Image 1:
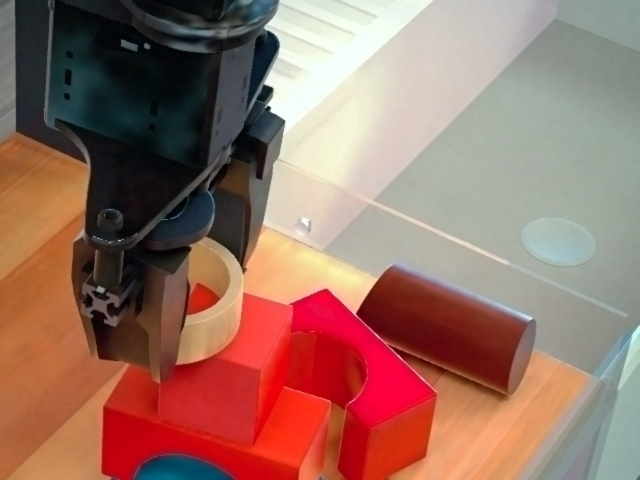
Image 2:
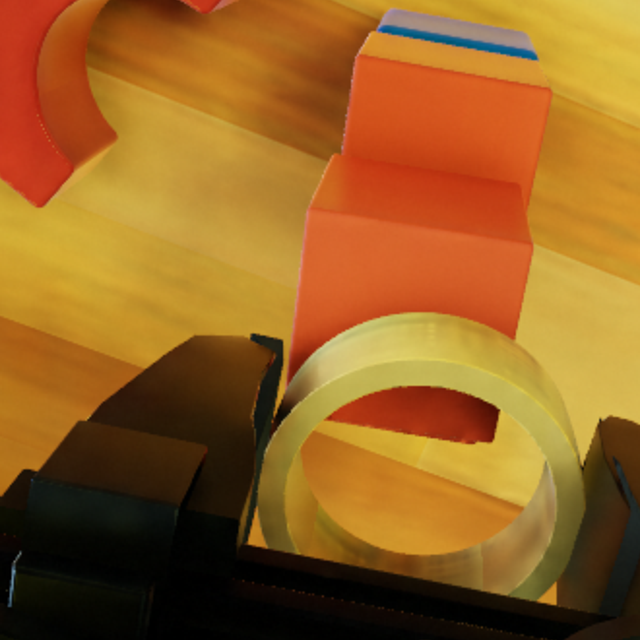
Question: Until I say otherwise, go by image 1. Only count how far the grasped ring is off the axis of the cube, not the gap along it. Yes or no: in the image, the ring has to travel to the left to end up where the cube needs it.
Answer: No
